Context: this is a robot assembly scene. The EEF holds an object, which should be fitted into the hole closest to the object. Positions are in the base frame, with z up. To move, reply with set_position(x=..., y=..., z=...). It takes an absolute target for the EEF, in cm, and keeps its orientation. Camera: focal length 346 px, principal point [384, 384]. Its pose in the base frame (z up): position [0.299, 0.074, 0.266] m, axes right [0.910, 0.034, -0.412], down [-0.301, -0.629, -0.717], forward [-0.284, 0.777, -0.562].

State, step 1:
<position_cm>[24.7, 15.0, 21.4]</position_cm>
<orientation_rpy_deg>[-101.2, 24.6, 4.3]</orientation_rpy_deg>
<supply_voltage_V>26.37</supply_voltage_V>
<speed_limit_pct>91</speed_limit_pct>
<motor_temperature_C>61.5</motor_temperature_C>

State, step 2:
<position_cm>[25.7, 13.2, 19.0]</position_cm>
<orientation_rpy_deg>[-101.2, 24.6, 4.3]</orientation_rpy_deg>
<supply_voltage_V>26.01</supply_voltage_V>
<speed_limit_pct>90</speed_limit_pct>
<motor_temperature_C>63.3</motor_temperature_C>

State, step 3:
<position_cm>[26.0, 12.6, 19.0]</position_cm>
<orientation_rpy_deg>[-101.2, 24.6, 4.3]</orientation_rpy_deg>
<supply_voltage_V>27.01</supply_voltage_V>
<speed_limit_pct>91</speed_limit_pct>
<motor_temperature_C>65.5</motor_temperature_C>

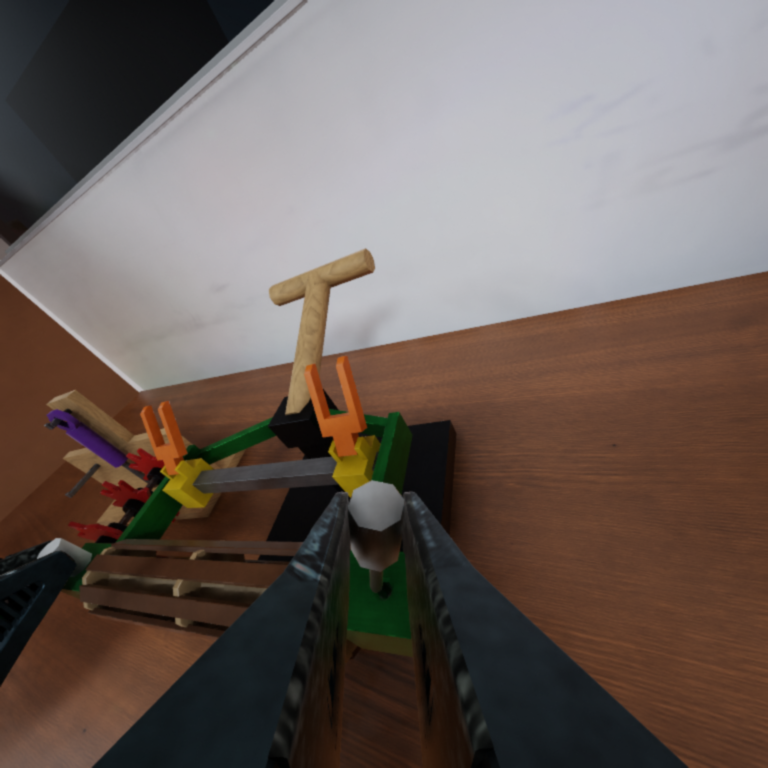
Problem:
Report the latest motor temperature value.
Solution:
65.5 C
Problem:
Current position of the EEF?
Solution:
[26.0, 12.6, 19.0]
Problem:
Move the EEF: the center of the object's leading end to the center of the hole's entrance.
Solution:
set_position(x=26.0, y=12.9, z=18.3)
